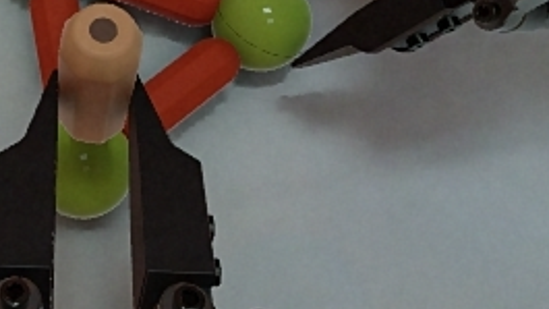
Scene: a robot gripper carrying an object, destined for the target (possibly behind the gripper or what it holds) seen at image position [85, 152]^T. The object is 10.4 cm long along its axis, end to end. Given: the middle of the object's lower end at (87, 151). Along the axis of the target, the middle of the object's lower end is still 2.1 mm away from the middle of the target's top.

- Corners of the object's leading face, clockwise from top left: (40, 143), (94, 108), (134, 159), (78, 196)
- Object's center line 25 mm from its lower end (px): (90, 121)
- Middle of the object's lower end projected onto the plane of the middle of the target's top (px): (86, 153)
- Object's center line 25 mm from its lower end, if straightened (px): (93, 127)
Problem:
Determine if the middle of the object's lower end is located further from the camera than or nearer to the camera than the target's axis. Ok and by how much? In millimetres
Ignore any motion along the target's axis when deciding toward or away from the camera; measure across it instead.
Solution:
0.1 mm nearer
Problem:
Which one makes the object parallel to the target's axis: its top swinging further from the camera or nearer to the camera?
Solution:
Nearer
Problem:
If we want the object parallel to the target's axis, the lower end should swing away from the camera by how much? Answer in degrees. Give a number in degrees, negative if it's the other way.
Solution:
4
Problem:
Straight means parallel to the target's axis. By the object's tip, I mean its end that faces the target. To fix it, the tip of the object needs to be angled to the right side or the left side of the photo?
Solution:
It needs to be angled to the left side.
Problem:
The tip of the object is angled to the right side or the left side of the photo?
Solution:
It is angled to the right side.
